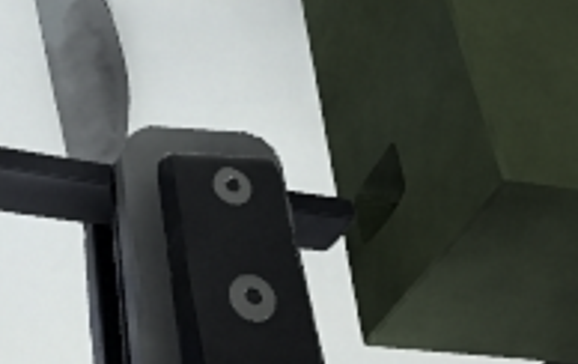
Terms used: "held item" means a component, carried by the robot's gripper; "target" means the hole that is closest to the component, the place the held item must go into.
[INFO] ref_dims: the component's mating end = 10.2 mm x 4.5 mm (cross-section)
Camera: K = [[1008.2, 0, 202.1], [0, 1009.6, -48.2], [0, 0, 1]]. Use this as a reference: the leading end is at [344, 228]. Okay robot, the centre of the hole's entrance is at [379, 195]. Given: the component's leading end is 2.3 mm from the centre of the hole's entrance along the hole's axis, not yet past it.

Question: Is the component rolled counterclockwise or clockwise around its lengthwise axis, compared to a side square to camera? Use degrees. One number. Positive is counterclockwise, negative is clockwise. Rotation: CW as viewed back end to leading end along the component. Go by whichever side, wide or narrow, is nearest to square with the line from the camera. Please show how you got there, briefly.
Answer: Across its leading end, its midline runs from [343, 216] to [346, 239]
Square to the camera, that would run from [346, 214] to [343, 241]
So it's rolled about 34° counterclockwise
=> 34
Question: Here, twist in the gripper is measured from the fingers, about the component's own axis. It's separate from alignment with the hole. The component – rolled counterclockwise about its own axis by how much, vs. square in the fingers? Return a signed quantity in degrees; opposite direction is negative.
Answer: -1
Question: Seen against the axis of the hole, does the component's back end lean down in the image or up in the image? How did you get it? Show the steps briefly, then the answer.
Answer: Leading end at [344, 228]
30 mm back along its center line: [141, 190]
If it were straight, that would be at [140, 204]
The difference has a component of 14.3 px up in the image
At about 7.61 px/mm, that's 14.3 / 7.61 = 1.9 mm
Its back end leans asin(1.9 / 30) = 4° that way, so its leading end points down in the image
=> Up
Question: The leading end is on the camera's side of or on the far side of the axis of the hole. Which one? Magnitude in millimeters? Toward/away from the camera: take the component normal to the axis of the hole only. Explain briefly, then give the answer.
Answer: Leading end at [344, 228], hole at [379, 195]
Gap along the axis ≈ 2.3 mm
Pushed straight in, it lands at [360, 229]
Its miss has a component of 16.4 px away from the camera
Scale that way ≈ 3.07 px/mm
Offset = 16.4 / 3.07 = 5.3 mm
=> 5.3 mm to the far side
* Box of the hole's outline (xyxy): [355, 143, 404, 243]
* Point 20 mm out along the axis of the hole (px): [243, 178]
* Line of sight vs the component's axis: 67°
